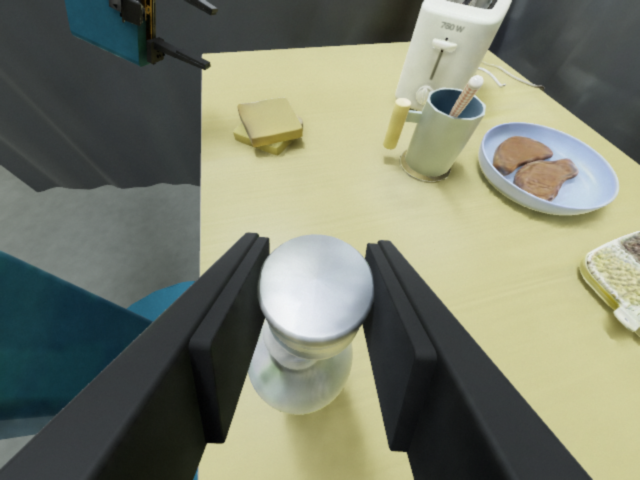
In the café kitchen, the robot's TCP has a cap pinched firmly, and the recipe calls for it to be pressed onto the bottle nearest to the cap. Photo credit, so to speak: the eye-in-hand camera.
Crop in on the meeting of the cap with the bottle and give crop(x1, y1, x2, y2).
crop(230, 230, 400, 400)
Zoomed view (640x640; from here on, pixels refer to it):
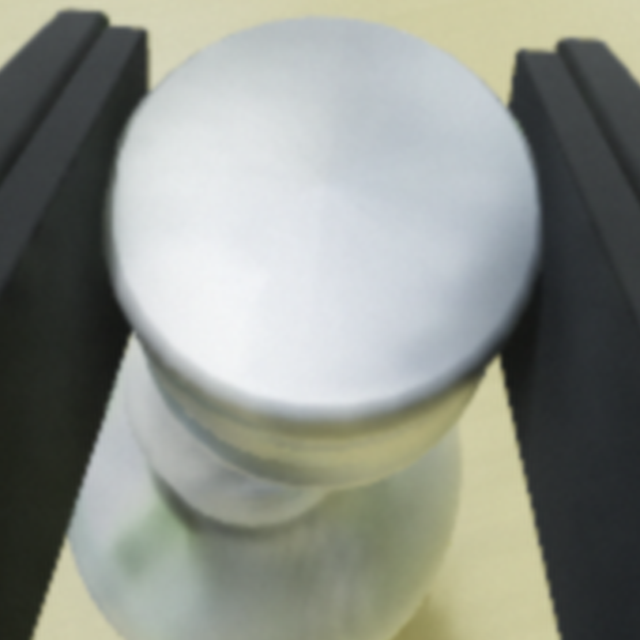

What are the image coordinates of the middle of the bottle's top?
(248, 370)

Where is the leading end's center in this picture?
(317, 304)

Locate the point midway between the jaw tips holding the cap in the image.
(325, 162)

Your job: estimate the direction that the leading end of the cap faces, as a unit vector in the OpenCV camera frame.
[-0.04, 0.58, 0.82]

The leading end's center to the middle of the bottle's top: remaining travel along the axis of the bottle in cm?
Can't tell exactly when looking along the axis: probably 2.30 to 3.50 cm. A look from the side would settle it.

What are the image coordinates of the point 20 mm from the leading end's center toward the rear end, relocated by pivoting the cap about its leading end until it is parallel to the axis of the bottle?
(324, 217)

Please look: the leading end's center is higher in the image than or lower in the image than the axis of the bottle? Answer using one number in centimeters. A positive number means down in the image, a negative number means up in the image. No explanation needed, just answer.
0.06

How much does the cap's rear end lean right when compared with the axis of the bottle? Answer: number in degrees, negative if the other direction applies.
0.2

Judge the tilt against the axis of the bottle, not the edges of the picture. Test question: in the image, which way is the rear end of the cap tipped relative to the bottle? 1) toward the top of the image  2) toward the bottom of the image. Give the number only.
1
